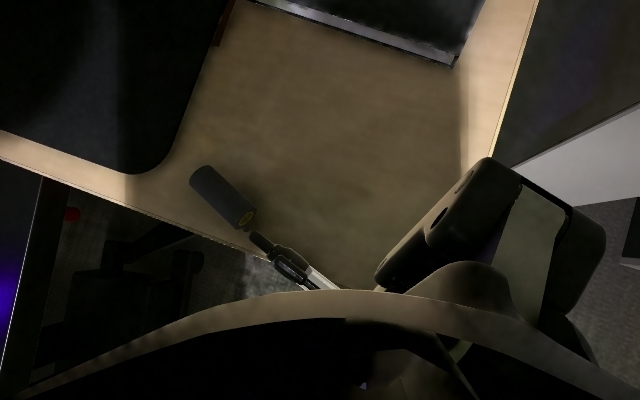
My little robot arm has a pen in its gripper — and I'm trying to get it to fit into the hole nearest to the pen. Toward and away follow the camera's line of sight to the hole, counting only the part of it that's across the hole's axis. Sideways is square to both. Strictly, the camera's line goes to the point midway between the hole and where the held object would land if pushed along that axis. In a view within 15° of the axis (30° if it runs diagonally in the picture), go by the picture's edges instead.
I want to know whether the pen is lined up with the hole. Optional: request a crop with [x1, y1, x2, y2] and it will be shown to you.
[190, 190, 300, 300]
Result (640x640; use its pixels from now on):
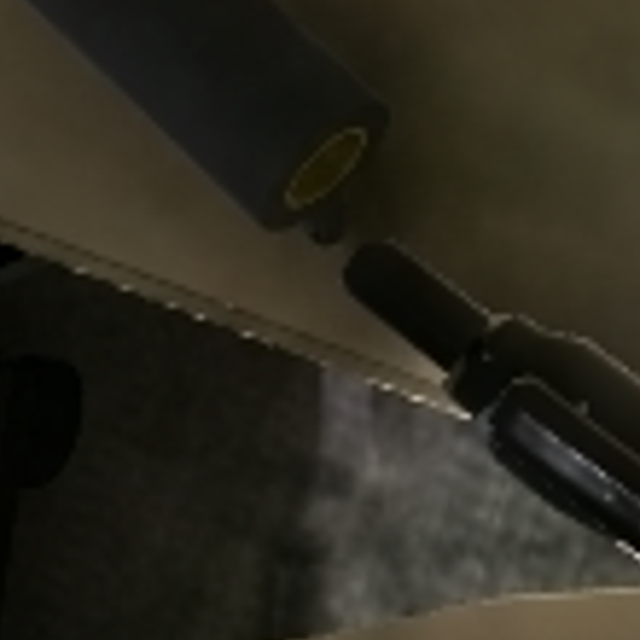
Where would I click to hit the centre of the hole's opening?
(326, 167)
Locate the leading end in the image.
(355, 256)
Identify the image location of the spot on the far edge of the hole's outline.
(337, 178)
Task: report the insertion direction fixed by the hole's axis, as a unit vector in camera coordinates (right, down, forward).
[-0.74, -0.64, 0.21]
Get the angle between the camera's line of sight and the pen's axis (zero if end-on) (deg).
79°
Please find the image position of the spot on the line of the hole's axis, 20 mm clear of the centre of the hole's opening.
(485, 317)
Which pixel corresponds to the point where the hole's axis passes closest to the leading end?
(392, 229)
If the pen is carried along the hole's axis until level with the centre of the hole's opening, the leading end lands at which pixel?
(288, 193)
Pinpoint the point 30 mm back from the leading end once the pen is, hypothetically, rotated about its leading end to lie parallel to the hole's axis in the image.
(605, 495)
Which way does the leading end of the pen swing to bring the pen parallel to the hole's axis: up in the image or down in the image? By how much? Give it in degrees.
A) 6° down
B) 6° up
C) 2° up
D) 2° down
B
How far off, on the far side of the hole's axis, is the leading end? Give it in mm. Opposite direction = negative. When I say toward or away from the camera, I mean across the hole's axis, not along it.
-2.2
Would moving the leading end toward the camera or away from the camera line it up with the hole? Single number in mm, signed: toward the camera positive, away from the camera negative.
-2.2
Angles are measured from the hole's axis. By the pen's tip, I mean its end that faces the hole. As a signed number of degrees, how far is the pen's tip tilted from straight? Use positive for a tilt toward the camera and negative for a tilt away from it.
+6°
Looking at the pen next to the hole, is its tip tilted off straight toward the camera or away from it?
Its tip is tilted off toward the camera.
